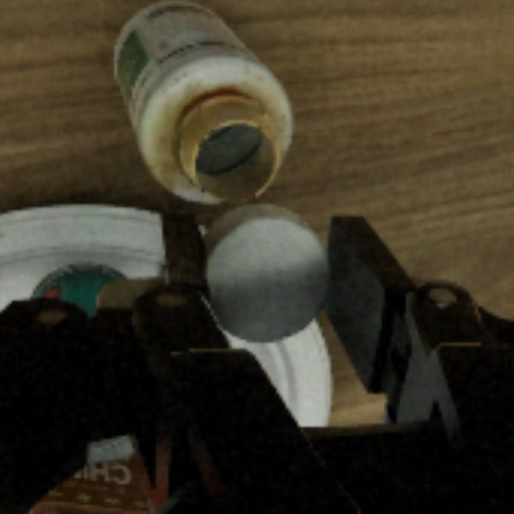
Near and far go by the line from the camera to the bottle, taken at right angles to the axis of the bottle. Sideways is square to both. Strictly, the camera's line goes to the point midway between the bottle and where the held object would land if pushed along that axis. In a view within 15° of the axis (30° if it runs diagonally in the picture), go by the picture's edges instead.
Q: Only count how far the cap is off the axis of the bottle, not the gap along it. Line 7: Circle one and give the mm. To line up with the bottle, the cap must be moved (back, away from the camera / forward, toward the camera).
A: Forward, toward the camera, 8.1 mm
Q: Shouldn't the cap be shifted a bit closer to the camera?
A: Yes
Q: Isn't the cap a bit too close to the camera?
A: No
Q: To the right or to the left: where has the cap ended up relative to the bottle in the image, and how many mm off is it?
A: To the left, 6.9 mm
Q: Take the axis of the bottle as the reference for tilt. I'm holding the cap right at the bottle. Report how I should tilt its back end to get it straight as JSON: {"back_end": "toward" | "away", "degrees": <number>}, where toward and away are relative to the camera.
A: {"back_end": "away", "degrees": 15}
